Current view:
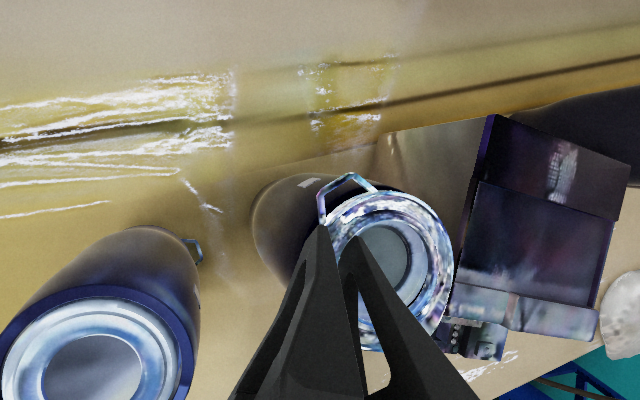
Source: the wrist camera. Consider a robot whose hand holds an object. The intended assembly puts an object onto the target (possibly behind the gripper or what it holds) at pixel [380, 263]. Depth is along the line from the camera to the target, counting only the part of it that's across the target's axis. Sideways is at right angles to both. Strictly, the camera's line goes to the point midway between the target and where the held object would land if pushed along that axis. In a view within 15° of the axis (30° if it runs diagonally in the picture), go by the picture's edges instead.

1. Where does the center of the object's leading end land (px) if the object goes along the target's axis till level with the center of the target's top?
(368, 262)
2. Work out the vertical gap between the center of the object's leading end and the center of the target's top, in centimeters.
0.8 cm
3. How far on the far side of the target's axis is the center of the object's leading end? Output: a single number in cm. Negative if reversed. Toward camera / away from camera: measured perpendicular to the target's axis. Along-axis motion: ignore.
-0.5
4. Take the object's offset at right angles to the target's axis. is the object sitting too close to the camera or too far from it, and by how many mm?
too close to the camera, 5 mm
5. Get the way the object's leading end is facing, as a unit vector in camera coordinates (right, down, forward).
[-0.30, -0.10, 0.95]
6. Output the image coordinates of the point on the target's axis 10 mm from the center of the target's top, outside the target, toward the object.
(390, 268)
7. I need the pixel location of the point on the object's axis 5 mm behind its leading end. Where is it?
(382, 269)
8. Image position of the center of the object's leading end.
(376, 266)
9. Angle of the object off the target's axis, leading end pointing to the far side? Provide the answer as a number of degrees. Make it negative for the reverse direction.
0
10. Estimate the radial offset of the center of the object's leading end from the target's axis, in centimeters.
0.6 cm
